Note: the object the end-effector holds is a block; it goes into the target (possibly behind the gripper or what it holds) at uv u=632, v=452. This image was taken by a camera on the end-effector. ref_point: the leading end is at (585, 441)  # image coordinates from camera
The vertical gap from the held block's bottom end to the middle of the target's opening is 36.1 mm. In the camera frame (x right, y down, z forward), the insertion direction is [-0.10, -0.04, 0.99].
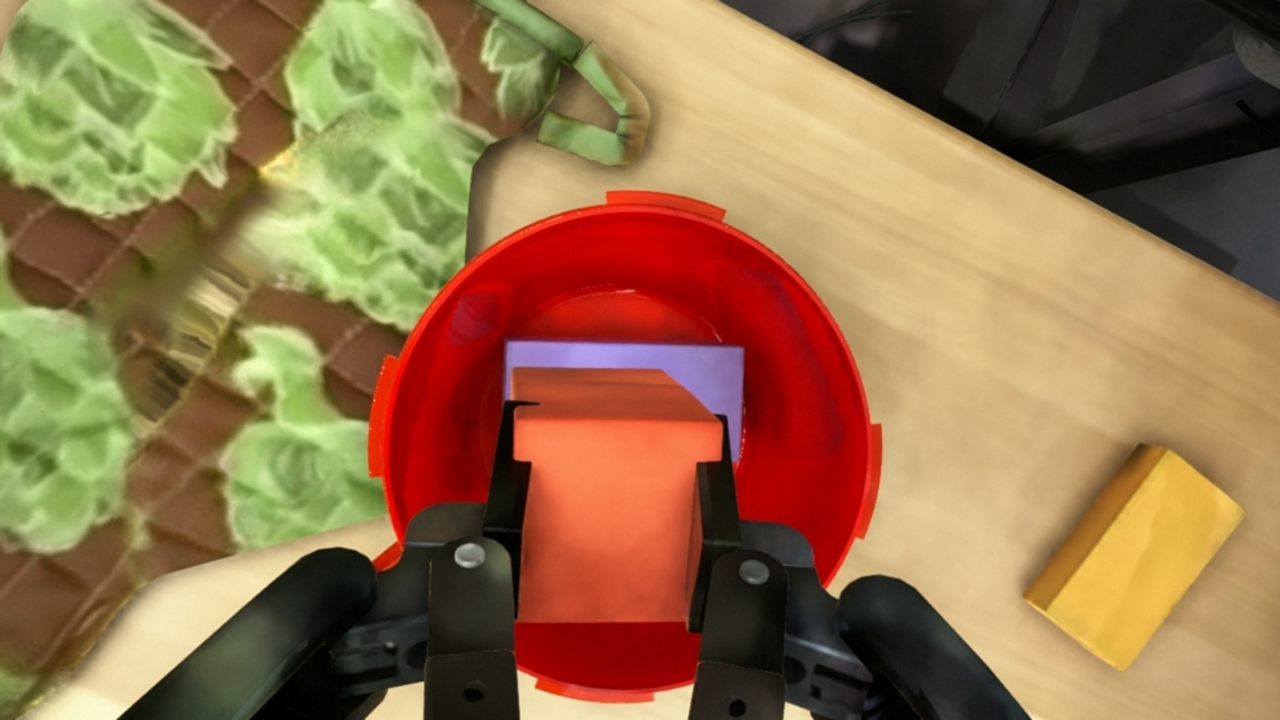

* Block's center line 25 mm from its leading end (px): (592, 462)
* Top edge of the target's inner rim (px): (632, 211)
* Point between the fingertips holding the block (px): (614, 445)
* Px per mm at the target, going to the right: 3.6
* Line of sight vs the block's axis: 11 degrees
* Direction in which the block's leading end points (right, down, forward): [-0.11, -0.11, 0.99]
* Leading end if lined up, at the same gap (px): (646, 471)
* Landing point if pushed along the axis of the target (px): (579, 426)

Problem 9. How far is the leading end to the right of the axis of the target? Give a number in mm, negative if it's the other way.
-14.8

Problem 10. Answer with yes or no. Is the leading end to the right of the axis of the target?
No

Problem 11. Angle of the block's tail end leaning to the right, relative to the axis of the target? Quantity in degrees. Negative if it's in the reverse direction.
+1

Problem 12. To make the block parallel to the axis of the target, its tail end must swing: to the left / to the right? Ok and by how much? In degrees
Left, 1 degree

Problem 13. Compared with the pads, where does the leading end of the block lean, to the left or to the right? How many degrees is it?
Left, 5 degrees

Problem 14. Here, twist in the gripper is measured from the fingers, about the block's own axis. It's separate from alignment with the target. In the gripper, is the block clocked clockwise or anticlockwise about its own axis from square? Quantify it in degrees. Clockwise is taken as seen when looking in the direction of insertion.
Anticlockwise, 2 degrees

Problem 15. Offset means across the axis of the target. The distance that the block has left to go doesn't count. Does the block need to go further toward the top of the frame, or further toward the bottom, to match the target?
Further toward the bottom

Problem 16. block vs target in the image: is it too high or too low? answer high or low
high

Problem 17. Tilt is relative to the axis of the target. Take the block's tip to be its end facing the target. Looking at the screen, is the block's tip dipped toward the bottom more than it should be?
No

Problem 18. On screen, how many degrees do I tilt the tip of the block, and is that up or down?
4°, down
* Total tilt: 4 degrees
